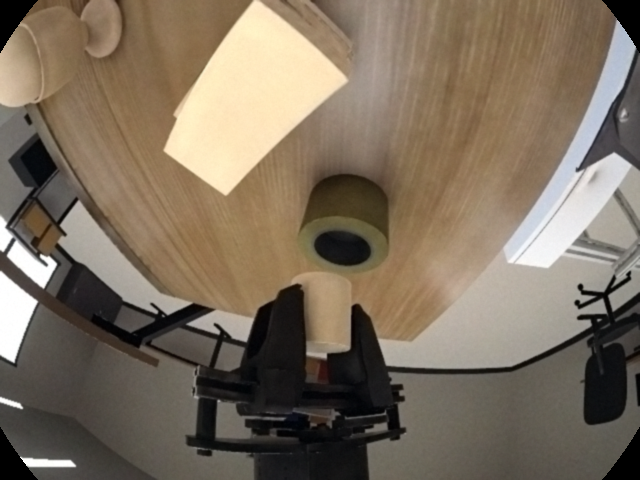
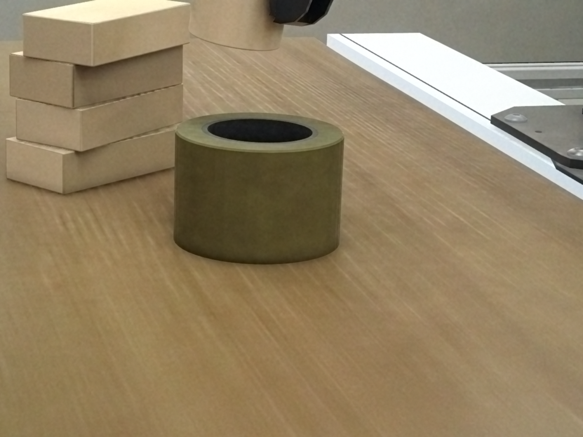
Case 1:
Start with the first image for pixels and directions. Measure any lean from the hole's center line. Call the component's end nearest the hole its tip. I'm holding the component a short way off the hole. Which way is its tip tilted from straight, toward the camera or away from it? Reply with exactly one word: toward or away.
toward
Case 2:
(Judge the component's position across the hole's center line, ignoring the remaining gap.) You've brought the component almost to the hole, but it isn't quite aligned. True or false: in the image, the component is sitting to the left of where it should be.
True
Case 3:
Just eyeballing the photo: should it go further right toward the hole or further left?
It should go further right.
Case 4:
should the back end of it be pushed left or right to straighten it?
left
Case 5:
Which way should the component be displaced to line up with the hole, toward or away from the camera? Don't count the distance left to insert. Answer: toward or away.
away
